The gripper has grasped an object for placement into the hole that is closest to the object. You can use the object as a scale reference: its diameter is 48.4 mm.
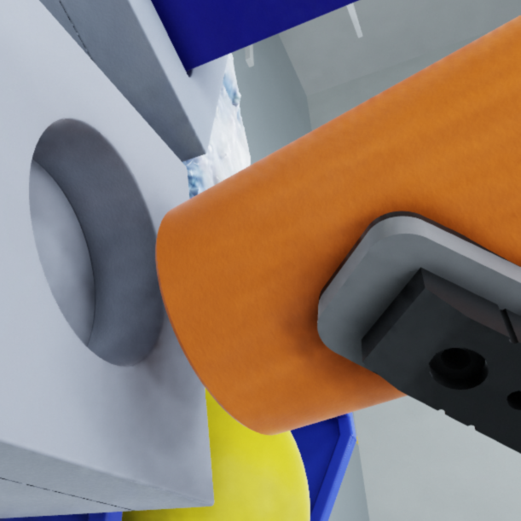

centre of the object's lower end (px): (227, 313)
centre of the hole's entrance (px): (106, 237)
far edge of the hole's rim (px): (156, 232)
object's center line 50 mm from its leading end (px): (484, 204)
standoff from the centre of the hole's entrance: 18 mm
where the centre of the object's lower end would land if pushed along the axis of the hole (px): (151, 329)
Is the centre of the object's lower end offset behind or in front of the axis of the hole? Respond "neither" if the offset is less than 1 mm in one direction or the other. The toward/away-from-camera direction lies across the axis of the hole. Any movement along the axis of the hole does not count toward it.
behind
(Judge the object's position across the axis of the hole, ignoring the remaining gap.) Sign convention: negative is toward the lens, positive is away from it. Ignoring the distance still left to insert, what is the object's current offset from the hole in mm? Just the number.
10
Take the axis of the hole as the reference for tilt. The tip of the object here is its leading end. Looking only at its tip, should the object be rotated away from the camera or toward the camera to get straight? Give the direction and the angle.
Toward the camera, 5°
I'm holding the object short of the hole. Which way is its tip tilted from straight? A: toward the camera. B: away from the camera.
B
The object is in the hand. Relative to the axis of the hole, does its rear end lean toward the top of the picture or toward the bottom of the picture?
up
